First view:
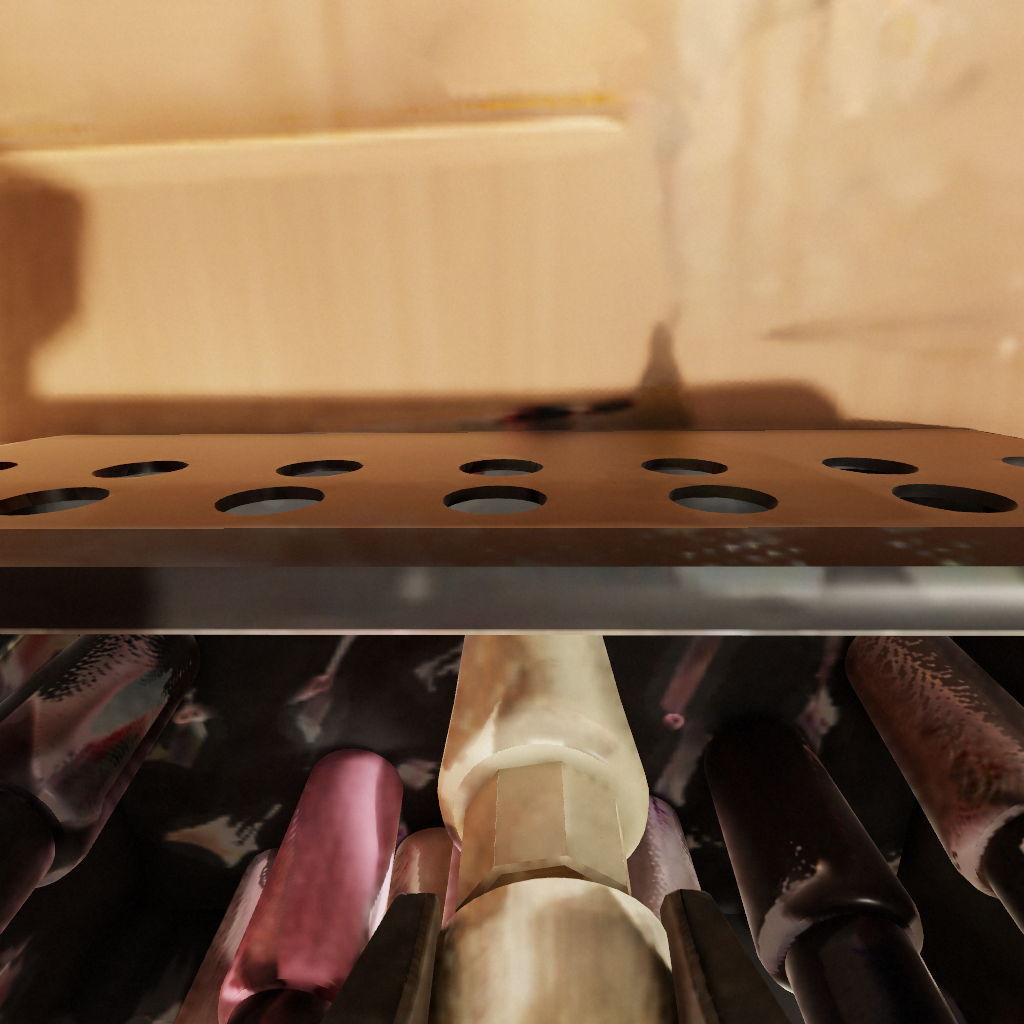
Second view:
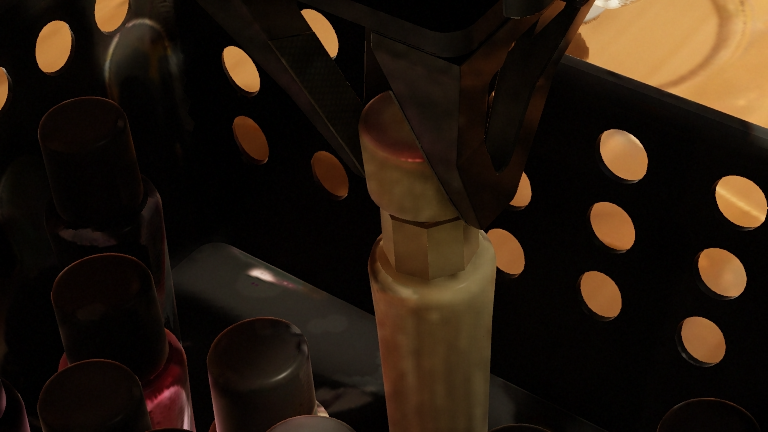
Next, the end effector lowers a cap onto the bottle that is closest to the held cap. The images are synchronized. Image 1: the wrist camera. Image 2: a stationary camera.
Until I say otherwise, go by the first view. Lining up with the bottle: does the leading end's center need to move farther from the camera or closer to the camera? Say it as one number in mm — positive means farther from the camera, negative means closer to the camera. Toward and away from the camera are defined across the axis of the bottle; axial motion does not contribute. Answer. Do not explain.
-0.1
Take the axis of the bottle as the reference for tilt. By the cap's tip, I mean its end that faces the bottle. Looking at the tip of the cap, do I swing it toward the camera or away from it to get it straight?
Away
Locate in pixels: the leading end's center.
[550, 953]
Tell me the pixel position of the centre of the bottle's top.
[547, 924]
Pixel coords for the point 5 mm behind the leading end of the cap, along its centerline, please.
[551, 995]
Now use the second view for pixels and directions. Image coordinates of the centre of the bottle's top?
[428, 196]
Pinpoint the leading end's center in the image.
[428, 184]
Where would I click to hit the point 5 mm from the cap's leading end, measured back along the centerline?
[427, 168]
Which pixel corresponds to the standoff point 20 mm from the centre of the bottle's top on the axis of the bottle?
[424, 127]
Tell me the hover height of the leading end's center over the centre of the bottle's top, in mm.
3.8 mm
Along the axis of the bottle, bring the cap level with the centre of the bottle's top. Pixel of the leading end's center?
[429, 196]
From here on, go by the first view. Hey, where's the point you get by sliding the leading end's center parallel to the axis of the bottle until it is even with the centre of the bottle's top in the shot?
[549, 925]
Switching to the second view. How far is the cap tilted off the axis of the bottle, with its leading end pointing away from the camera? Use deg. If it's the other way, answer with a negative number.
+2
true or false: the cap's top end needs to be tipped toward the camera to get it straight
false
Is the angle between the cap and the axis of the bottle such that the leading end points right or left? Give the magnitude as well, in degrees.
Right, 2 degrees
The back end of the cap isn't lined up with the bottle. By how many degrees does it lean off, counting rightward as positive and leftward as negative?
-2°
